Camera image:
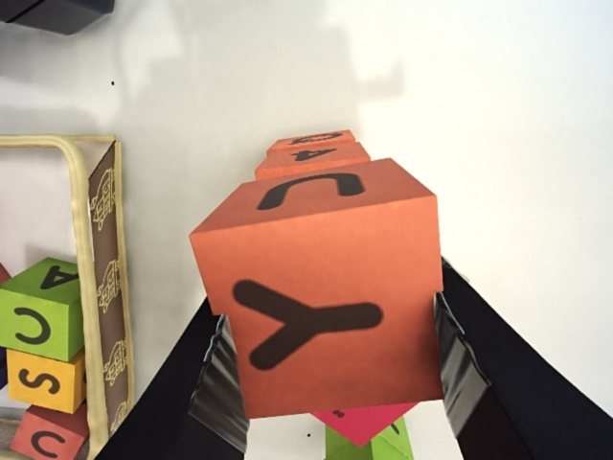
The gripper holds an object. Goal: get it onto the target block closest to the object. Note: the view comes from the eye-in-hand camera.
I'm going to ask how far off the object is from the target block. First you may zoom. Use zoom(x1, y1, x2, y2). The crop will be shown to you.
zoom(150, 40, 480, 370)
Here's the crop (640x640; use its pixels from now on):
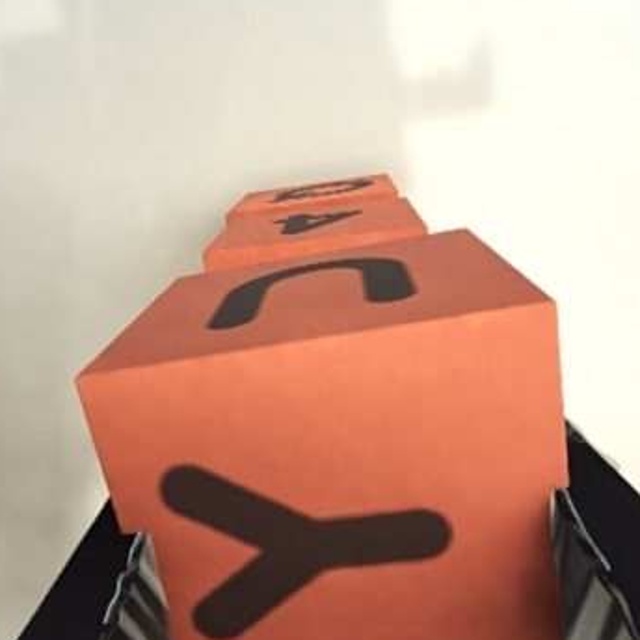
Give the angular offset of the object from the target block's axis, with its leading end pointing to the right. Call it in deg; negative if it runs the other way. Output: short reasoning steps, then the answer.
Leading end at (342, 388)
30 mm back along its center line: (344, 467)
If it were straight, that would be at (343, 471)
The difference has a component of 0.2 px to the right
At about 7.28 px/mm, that's 0.2 / 7.28 = 0.0 mm
Its tail end leans asin(0.0 / 30) = 0° that way
Final answer: 0
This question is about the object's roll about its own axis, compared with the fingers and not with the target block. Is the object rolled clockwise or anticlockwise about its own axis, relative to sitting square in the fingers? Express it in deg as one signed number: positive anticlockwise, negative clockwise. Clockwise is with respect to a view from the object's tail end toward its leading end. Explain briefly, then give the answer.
Across its leading end, its midline runs from (208, 408) to (482, 367)
Square in the fingers, that would run from (208, 405) to (482, 370)
So it's rolled about 1° anticlockwise
Final answer: 1
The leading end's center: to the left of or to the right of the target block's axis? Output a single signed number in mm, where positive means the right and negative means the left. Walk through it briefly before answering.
Leading end at (342, 388), target block at (326, 347)
Gap along the axis ≈ 34.8 mm
Pushed straight on, it lands at (342, 329)
Its miss has a component of 15.4 px to the right
Scale that way ≈ 4.42 px/mm
Offset = 15.4 / 4.42 = 3.5 mm
Final answer: 3.5
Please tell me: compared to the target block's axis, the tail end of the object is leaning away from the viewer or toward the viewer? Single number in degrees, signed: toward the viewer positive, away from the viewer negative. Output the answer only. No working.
1
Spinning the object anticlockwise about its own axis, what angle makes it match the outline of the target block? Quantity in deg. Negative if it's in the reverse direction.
-3
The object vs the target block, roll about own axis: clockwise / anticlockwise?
anticlockwise
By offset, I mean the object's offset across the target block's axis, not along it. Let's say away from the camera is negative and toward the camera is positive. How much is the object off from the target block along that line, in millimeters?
+4.3 mm
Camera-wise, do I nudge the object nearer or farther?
farther
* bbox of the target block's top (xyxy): [199, 224, 442, 453]
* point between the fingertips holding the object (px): (339, 420)
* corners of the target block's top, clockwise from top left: (199, 251), (429, 224), (442, 434), (236, 453)
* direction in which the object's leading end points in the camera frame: [0.05, -0.34, 0.94]
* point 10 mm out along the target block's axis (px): (325, 362)
